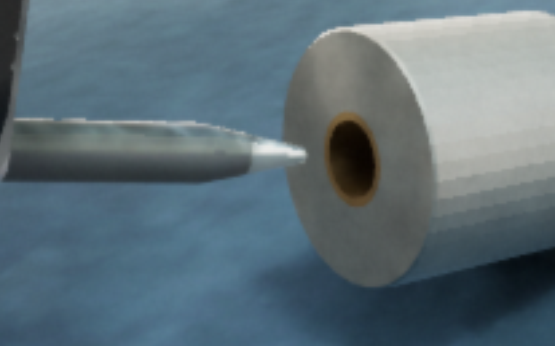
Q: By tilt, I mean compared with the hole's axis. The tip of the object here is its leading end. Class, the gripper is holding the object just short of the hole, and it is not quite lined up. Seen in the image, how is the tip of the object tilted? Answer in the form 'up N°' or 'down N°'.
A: down 8°

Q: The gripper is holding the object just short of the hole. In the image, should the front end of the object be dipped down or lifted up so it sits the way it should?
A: up

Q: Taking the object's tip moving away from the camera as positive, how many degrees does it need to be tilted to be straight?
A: -5°

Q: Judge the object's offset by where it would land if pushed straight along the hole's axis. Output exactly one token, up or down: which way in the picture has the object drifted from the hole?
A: up
